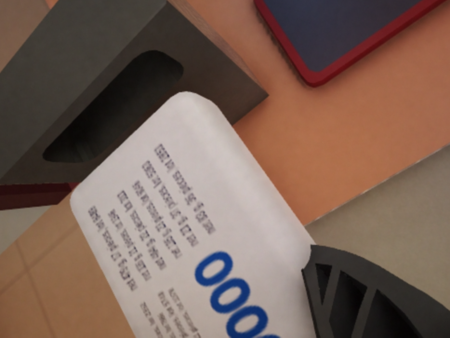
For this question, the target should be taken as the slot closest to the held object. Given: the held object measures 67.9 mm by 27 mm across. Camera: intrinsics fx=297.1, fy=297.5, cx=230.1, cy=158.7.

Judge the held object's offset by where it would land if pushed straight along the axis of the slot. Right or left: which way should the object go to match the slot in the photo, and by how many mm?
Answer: Left, 1.9 mm

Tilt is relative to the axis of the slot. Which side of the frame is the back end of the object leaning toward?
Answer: Right

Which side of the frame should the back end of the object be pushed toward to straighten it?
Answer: Left

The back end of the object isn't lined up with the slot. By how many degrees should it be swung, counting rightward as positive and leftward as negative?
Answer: -1.8°

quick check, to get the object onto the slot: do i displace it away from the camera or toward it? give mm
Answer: away from the camera, 3.9 mm

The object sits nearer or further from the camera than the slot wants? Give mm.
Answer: Nearer, 3.9 mm.
